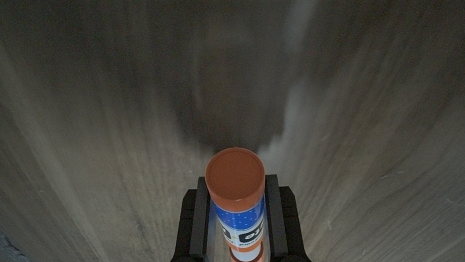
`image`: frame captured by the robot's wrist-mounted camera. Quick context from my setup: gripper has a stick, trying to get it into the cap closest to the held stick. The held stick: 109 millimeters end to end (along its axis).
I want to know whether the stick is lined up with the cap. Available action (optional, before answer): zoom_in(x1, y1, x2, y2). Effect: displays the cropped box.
zoom_in(160, 132, 290, 262)
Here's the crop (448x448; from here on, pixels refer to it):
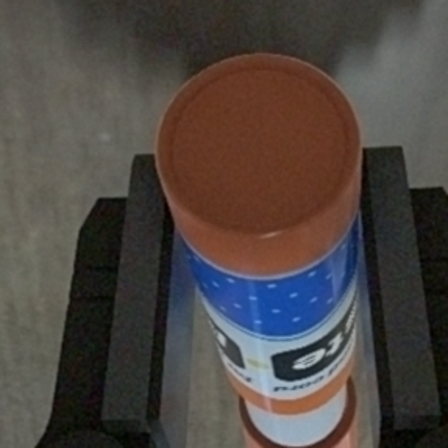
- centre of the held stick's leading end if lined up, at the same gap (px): (295, 383)
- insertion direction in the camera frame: [0.08, 0.72, 0.69]
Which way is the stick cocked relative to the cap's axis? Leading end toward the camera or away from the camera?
away
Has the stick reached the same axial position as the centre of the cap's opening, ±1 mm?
no
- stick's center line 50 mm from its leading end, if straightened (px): (280, 261)
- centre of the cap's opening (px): (297, 398)
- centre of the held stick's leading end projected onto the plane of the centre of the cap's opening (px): (296, 406)
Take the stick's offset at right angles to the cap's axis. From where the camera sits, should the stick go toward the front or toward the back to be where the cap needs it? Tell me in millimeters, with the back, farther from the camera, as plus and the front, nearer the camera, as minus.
+1.8 mm
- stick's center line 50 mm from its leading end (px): (283, 310)
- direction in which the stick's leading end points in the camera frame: [0.08, 0.59, 0.80]
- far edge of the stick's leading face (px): (289, 341)
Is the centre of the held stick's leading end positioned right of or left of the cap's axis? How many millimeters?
left, 0.3 mm
